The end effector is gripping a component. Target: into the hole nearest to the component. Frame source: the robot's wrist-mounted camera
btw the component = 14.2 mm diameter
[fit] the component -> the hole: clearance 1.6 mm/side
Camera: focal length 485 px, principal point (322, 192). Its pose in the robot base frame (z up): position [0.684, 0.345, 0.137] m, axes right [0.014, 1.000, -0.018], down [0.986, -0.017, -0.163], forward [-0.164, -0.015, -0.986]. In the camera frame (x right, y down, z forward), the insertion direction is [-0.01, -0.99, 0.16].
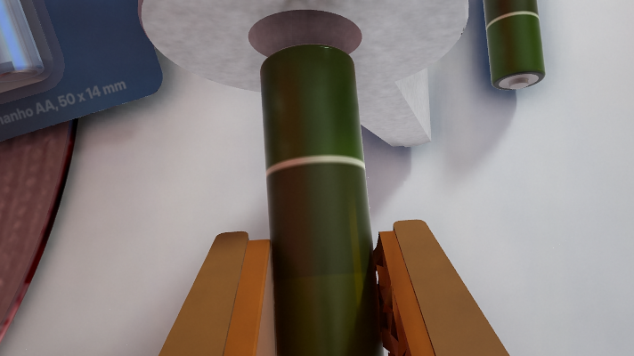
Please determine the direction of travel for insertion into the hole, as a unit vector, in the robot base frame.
[-1.00, 0.00, 0.00]
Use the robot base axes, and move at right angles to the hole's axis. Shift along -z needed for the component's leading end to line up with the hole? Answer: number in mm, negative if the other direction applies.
0.6
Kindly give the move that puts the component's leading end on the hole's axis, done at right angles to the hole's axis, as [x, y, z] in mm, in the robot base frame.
[0.0, -0.2, -0.6]
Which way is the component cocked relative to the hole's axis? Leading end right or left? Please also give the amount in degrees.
Left, 4°
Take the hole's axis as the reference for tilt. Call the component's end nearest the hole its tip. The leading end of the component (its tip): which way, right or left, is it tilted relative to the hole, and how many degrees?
Left, 4°
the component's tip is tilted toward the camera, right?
no
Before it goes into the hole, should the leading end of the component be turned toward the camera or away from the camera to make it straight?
toward
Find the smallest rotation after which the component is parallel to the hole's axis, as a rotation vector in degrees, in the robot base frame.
[0, 3, -4]
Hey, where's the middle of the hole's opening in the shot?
(305, 39)
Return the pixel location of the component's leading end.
(306, 57)
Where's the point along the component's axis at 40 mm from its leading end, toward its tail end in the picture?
(328, 331)
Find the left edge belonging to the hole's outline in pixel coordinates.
(248, 39)
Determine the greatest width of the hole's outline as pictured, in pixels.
114 px
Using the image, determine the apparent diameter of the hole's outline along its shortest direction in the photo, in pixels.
54 px
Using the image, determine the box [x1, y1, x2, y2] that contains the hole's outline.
[248, 9, 362, 63]
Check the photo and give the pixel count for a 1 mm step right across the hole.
6.5
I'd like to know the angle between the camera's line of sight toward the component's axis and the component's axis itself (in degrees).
62°
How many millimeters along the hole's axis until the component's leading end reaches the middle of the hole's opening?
3.2 mm
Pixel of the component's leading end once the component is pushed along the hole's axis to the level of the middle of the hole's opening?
(306, 37)
